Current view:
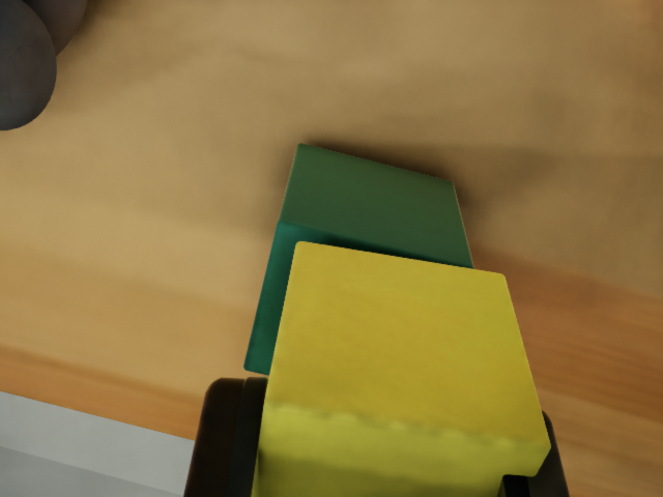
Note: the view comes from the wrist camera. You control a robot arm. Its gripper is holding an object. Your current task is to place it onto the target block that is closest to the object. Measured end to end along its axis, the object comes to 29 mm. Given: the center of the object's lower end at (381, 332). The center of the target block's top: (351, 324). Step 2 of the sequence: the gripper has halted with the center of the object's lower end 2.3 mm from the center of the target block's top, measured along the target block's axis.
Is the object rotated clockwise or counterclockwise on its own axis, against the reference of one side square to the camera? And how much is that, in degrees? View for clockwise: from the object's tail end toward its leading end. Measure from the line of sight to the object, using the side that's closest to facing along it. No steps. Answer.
clockwise, 11.3°

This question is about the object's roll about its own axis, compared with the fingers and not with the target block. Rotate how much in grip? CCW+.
+6.2°

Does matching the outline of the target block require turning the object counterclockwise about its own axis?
no

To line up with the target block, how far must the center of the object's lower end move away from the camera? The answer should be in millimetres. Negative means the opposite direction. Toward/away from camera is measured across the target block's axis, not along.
0

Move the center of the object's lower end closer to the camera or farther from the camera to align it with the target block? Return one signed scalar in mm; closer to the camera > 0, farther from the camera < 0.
0

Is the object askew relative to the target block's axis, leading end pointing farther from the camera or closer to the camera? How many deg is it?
closer, 2.0°

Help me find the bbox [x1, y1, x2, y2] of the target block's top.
[240, 220, 478, 410]

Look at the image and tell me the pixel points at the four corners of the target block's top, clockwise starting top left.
(276, 220), (478, 270), (413, 410), (240, 372)

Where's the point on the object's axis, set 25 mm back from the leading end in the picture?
(381, 477)

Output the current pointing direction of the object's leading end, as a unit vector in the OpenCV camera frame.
[0.06, -0.56, 0.83]

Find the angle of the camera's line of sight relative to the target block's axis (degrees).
39.1°

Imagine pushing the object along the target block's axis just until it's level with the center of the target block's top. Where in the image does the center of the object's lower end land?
(381, 323)
